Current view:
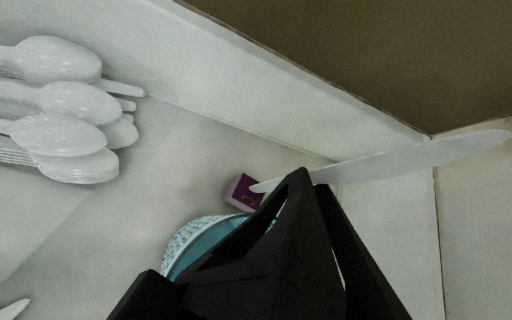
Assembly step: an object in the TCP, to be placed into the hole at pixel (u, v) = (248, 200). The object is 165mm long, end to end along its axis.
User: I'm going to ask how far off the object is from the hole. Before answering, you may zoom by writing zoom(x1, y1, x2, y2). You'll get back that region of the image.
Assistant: zoom(200, 160, 300, 260)
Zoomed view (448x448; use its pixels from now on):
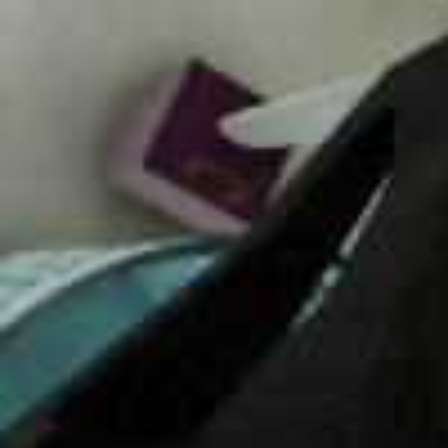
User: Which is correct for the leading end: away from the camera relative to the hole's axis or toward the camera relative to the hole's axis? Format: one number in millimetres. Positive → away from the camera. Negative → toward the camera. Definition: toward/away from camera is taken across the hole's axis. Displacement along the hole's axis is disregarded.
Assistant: 5.1
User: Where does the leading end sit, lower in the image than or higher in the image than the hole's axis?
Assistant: higher
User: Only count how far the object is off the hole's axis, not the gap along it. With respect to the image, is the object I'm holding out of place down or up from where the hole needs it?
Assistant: up
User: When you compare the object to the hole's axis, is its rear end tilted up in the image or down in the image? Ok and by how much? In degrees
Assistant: down, 1°
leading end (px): (233, 134)
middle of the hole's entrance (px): (217, 182)
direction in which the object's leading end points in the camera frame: [-0.40, 0.20, 0.89]
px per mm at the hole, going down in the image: 4.9
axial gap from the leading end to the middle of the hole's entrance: 0.6 mm
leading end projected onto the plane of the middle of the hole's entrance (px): (232, 135)
